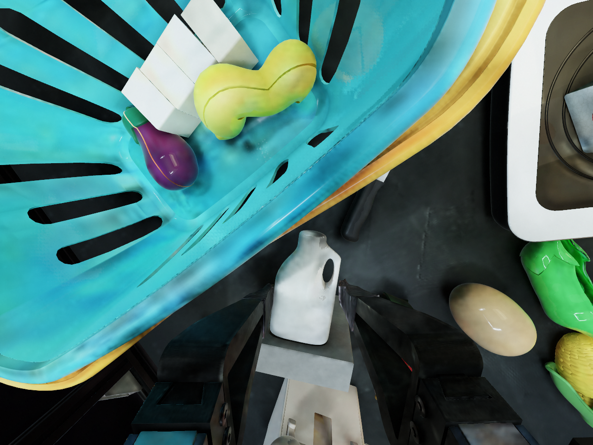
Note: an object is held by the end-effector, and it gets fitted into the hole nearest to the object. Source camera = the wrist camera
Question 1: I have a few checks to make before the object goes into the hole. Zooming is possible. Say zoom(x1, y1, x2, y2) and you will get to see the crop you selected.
zoom(180, 210, 390, 420)
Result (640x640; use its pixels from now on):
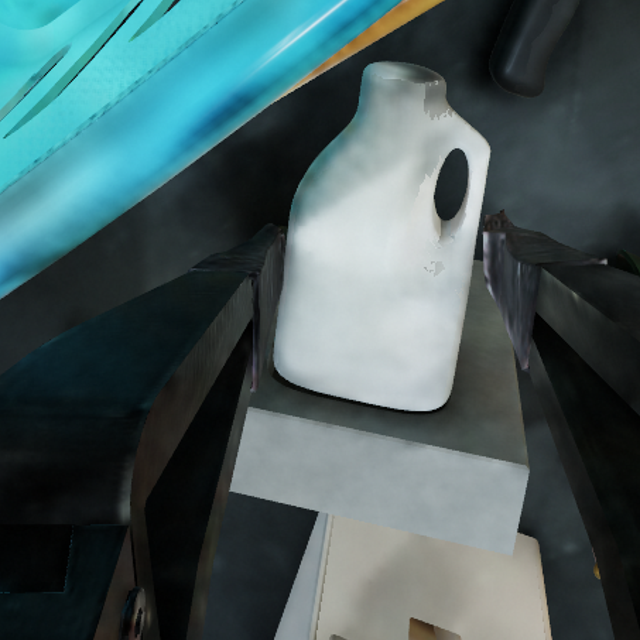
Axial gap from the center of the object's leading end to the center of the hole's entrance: 1 mm
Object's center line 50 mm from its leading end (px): (392, 162)
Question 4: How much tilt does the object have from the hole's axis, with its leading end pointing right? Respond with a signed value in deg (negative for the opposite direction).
-1
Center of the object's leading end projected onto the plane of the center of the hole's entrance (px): (362, 366)
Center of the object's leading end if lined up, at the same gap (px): (362, 350)
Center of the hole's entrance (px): (362, 355)
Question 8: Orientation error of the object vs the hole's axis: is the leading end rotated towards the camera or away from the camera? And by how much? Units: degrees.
Towards, 3 degrees
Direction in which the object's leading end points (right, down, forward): [-0.13, 0.98, 0.18]
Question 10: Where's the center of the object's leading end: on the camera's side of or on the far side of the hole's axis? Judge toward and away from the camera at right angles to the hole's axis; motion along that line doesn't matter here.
Camera's side
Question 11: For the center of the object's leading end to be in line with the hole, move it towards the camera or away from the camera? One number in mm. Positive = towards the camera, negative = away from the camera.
-4
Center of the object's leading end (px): (363, 361)
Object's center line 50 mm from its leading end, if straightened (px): (388, 166)
